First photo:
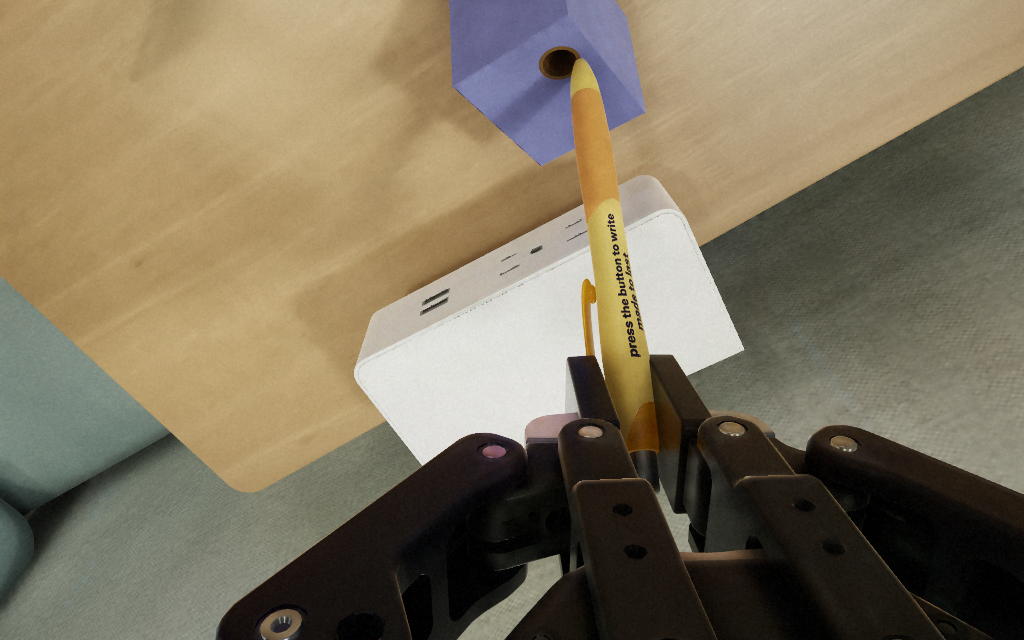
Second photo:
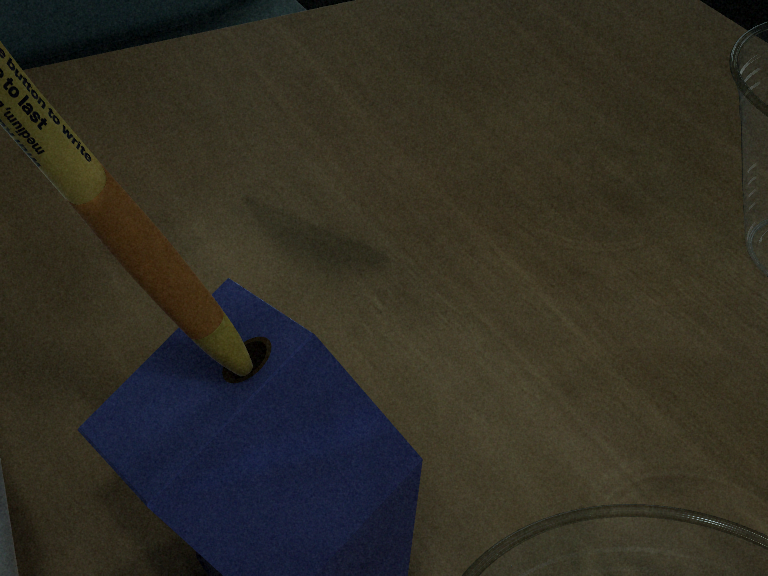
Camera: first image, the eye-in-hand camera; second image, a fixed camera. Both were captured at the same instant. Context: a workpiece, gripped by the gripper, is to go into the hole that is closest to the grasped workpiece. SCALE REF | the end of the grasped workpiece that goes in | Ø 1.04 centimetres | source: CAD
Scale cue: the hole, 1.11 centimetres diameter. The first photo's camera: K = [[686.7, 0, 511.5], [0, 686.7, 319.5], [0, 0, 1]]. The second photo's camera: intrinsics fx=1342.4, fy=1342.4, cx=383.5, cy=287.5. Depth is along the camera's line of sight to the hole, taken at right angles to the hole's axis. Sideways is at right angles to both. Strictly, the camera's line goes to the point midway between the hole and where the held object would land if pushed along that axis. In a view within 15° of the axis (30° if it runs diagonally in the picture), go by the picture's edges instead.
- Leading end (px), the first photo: (580, 63)
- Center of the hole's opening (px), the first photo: (559, 63)
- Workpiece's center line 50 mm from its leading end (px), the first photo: (598, 185)
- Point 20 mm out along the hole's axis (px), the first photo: (566, 110)
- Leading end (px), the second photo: (246, 370)
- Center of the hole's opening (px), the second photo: (246, 359)
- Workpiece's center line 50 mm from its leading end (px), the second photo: (113, 216)
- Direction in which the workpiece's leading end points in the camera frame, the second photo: [0.49, 0.67, 0.57]
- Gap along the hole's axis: 2.1 mm
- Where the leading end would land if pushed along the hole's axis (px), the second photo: (251, 375)
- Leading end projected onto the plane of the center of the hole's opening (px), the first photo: (579, 58)
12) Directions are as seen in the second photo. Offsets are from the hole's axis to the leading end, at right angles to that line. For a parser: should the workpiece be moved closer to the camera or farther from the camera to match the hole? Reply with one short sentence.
It should be moved farther from the camera.
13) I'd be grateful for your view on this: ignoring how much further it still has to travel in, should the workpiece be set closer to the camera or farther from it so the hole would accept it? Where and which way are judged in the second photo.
farther
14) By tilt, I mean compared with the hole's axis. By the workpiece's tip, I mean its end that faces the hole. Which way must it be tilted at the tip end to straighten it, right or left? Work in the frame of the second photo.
right
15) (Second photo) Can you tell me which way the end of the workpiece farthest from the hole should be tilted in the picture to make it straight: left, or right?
Left
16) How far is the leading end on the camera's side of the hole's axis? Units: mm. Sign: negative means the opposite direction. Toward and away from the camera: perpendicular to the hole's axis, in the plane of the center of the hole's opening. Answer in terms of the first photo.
+0.5
